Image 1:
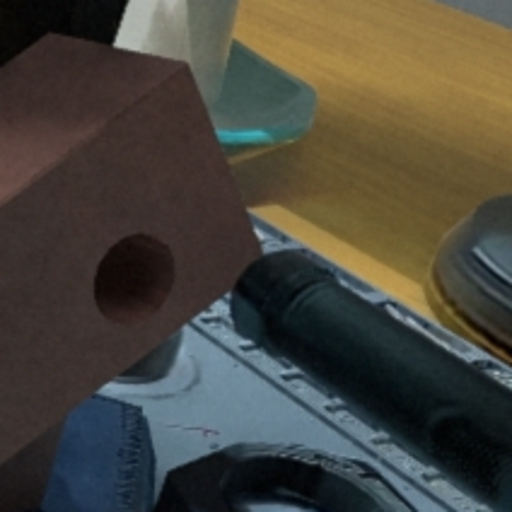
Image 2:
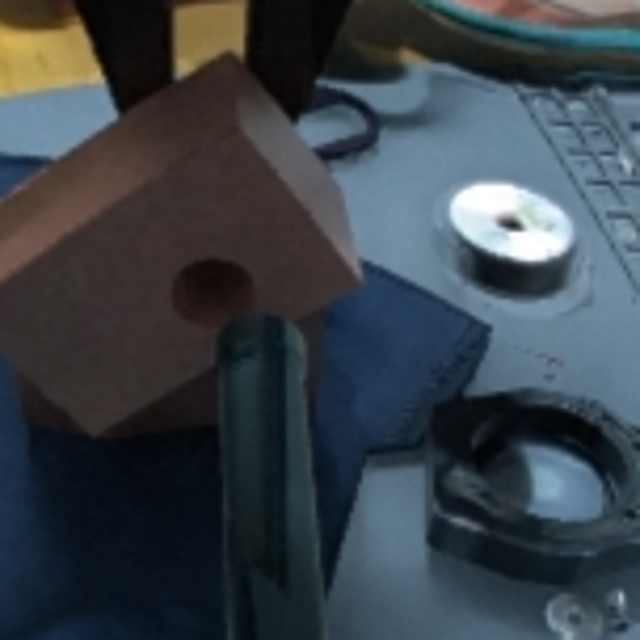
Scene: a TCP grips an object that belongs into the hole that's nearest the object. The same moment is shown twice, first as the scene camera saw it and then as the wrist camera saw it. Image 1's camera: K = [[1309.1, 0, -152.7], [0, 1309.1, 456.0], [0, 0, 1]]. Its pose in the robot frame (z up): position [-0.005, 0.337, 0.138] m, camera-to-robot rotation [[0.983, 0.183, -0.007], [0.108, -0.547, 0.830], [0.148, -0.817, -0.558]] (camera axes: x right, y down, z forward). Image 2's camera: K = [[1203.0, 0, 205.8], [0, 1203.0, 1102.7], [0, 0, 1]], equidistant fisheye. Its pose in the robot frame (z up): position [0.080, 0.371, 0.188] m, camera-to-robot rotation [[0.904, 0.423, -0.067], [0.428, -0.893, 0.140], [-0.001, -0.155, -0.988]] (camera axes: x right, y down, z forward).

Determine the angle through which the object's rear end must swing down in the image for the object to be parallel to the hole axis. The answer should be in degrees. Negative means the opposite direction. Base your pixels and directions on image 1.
-7
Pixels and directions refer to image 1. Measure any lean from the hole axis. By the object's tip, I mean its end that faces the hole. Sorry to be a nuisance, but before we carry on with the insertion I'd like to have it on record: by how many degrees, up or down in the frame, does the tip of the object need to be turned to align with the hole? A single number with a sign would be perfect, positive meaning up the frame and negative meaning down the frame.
-7°
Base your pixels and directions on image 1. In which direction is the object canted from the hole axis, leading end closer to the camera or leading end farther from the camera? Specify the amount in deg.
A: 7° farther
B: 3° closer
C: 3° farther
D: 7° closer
B
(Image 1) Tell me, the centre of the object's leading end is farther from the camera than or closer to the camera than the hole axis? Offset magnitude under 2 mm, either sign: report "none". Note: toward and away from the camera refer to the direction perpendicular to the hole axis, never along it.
Farther
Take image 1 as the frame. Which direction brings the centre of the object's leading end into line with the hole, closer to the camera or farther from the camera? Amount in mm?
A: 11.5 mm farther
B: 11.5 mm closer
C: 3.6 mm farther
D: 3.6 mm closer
D
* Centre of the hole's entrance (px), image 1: (134, 279)
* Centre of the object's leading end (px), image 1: (267, 291)
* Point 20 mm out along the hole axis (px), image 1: (232, 327)
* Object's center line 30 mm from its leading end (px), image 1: (455, 418)
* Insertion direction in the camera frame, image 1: [-0.36, -0.38, 0.85]
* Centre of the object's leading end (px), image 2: (258, 340)
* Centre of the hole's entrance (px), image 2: (213, 294)
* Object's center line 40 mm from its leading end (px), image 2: (273, 580)
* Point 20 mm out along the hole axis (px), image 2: (216, 370)
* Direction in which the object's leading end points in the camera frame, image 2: [-0.02, -0.97, 0.23]
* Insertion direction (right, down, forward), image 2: [-0.02, -0.93, 0.37]
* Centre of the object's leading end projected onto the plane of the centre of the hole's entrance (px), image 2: (252, 273)
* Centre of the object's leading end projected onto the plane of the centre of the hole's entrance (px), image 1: (174, 251)
